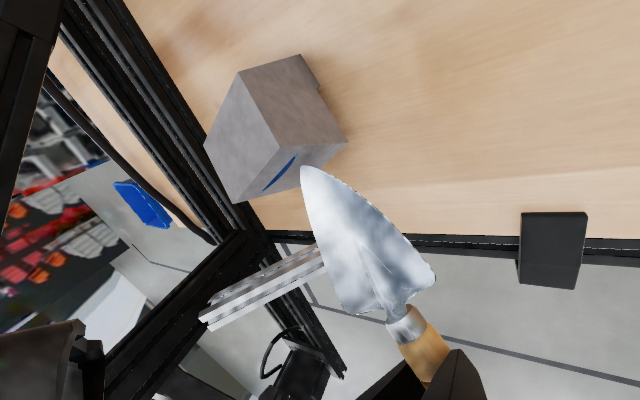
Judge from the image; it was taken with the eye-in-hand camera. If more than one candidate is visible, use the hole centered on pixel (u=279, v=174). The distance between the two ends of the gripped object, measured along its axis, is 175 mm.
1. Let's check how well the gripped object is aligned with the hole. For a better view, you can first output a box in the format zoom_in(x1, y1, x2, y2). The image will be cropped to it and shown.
zoom_in(160, 0, 550, 390)
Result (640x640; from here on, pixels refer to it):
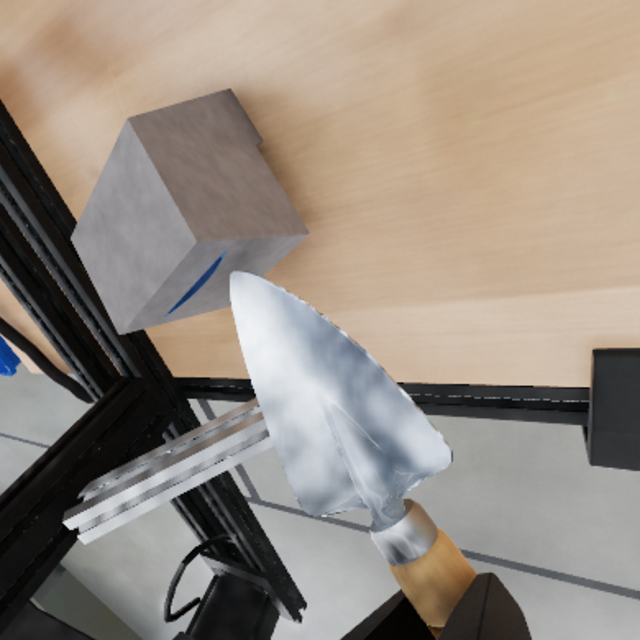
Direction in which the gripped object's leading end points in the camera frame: [-0.56, -0.80, 0.23]
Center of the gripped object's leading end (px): (232, 272)
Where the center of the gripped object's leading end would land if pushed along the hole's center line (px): (227, 264)
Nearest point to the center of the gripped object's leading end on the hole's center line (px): (201, 294)

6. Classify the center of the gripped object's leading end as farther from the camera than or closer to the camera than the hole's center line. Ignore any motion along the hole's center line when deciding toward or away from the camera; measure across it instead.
Closer

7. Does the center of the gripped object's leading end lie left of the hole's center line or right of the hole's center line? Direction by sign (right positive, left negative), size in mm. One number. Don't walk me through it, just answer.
11
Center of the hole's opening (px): (196, 286)

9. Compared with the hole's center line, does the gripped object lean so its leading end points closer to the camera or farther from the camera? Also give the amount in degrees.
Farther, 4°

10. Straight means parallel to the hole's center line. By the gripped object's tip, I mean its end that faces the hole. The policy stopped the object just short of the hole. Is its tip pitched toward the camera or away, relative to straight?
Its tip is pitched away from the camera.
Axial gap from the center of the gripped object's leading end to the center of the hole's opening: 3 mm
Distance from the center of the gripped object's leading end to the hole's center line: 12 mm
